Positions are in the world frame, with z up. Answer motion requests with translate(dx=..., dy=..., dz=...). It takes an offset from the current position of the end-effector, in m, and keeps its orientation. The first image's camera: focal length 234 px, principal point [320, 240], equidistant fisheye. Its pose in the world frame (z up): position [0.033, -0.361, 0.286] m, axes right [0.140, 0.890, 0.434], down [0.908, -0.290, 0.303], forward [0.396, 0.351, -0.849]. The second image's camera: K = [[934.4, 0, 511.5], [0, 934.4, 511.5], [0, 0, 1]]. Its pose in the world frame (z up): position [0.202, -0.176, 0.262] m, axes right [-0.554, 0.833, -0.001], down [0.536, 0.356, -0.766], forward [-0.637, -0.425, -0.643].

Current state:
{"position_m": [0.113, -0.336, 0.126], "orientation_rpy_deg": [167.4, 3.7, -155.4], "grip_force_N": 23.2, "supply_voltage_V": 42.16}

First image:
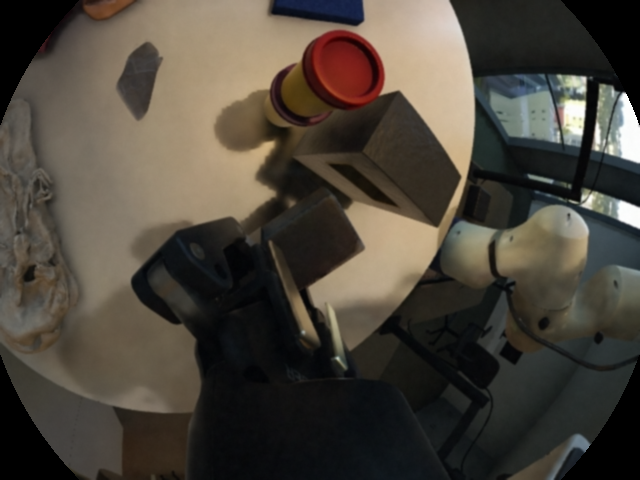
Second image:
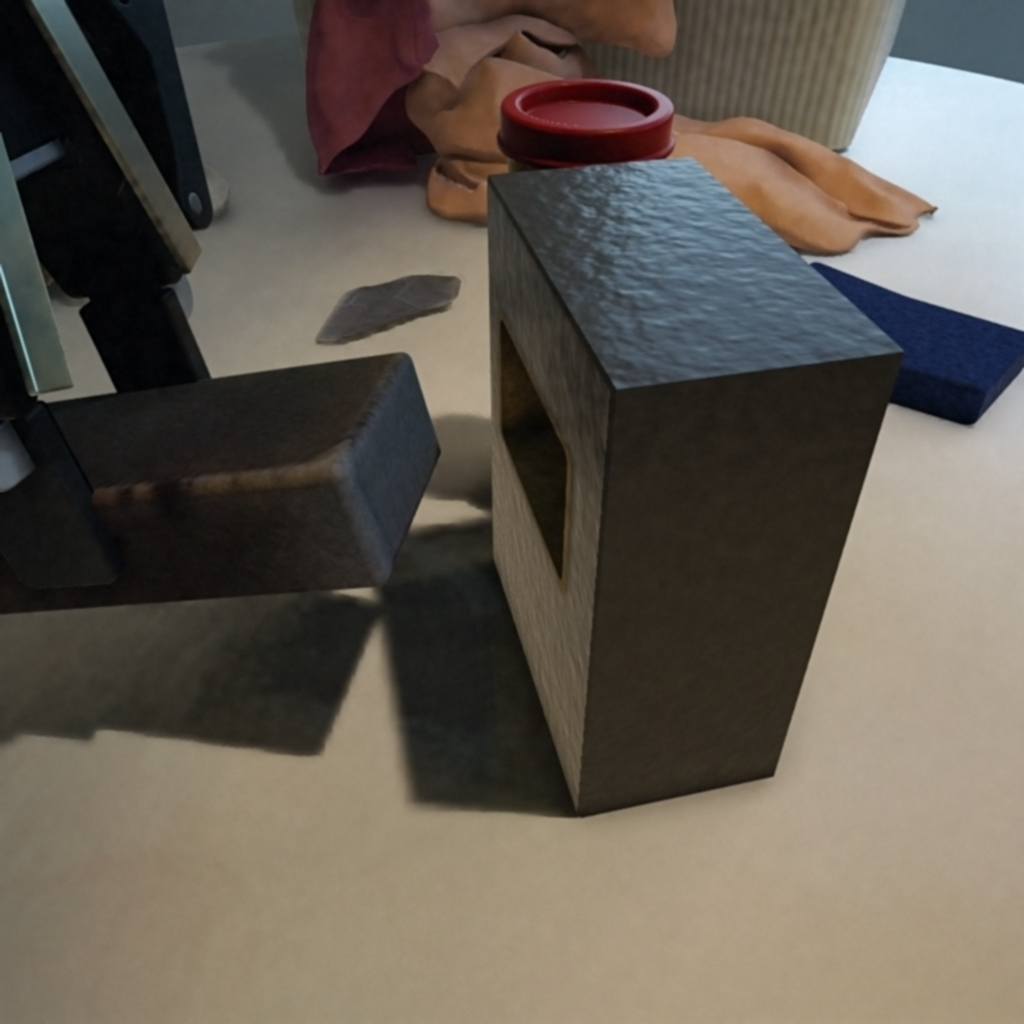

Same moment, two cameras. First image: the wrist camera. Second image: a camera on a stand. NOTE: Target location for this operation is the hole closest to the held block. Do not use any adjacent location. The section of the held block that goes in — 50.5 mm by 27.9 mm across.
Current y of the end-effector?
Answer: -0.336
